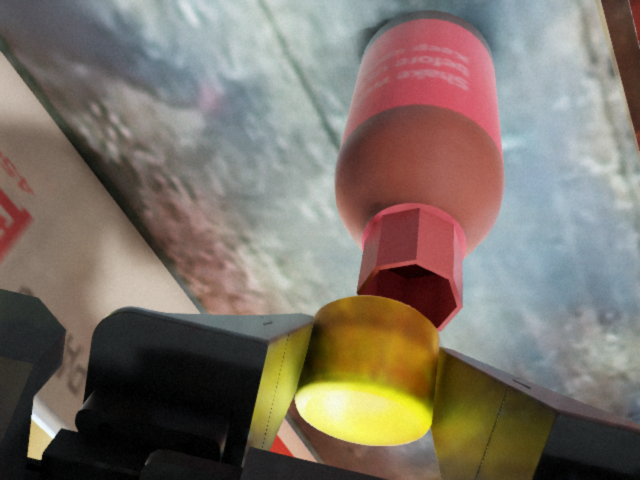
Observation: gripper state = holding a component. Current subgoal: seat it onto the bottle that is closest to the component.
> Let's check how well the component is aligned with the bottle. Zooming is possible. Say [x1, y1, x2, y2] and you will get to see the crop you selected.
[230, 170, 480, 420]
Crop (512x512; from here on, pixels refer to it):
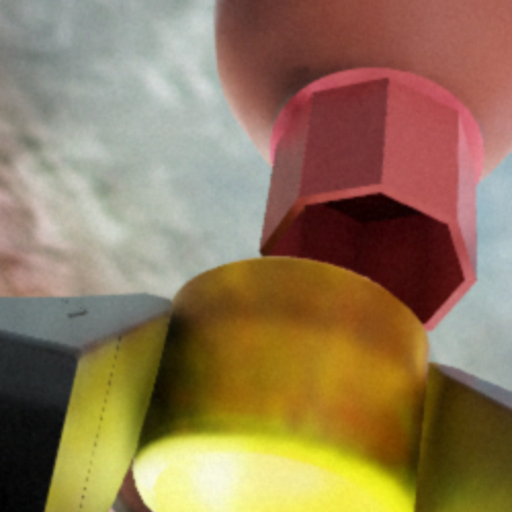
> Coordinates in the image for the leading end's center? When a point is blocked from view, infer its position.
(299,324)
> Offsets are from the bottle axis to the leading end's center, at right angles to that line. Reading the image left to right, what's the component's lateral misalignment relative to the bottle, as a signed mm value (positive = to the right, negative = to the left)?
-8 mm
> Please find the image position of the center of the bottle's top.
(367,266)
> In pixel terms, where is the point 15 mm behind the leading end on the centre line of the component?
(282,425)
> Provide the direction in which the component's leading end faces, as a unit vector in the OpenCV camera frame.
[0.19, -0.76, 0.62]
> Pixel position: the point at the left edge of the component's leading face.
(175,305)
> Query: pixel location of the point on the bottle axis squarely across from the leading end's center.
(364,308)
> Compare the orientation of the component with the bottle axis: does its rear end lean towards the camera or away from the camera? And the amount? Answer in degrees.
12° away
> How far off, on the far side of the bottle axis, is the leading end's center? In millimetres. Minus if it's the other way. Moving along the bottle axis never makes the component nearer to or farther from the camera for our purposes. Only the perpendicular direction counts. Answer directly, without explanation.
+4
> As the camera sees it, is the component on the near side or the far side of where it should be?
the far side
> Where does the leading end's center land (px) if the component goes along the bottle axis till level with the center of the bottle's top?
(304,281)
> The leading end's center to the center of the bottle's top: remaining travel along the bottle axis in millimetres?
8 mm
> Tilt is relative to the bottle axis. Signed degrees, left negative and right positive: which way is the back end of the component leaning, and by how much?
-3°
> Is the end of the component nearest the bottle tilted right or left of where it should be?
right
